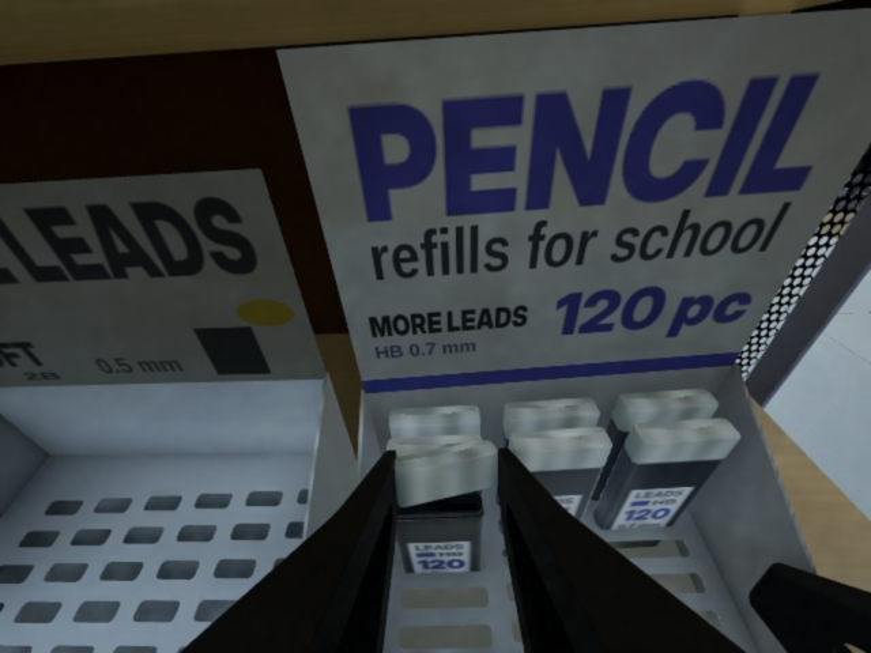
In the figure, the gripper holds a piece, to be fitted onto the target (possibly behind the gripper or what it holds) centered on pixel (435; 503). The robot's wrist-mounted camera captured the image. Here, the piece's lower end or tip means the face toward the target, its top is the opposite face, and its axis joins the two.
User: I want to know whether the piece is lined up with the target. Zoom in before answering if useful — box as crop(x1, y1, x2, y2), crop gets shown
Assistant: crop(360, 380, 540, 560)
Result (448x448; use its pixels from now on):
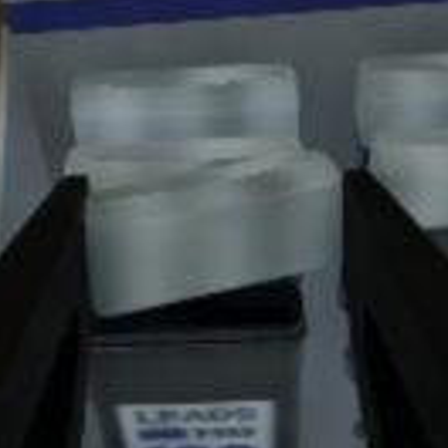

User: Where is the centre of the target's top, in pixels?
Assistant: [187, 307]

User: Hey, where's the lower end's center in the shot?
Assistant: [217, 269]

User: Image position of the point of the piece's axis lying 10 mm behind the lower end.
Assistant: [214, 199]

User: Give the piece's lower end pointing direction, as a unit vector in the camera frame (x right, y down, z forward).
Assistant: [0.04, 0.97, 0.22]

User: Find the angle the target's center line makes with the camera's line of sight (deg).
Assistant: 27

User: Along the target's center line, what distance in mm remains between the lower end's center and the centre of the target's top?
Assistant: 12.2 mm

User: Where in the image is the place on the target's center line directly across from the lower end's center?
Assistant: [182, 259]

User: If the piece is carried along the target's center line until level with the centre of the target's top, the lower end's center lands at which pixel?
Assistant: [220, 317]

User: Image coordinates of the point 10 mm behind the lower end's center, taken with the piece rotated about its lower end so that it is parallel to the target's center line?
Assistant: [214, 225]

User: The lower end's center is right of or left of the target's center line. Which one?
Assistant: Right

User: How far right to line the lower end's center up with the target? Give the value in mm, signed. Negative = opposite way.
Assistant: -4.3

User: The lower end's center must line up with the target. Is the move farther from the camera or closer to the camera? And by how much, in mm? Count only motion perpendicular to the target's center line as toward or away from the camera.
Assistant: 1.8 mm farther

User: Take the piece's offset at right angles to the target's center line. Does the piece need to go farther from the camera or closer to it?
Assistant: Farther from the camera, by 1.8 mm.

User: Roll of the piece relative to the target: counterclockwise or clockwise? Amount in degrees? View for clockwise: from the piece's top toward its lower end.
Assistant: 16° counterclockwise

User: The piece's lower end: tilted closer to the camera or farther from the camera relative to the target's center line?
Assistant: Closer

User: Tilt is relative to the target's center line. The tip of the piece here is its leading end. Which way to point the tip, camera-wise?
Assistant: Away from the camera.

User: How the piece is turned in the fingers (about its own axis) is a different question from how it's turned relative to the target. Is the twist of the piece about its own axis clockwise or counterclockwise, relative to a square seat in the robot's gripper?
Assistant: Counterclockwise

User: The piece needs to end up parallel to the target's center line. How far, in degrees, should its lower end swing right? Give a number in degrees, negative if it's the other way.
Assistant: 2
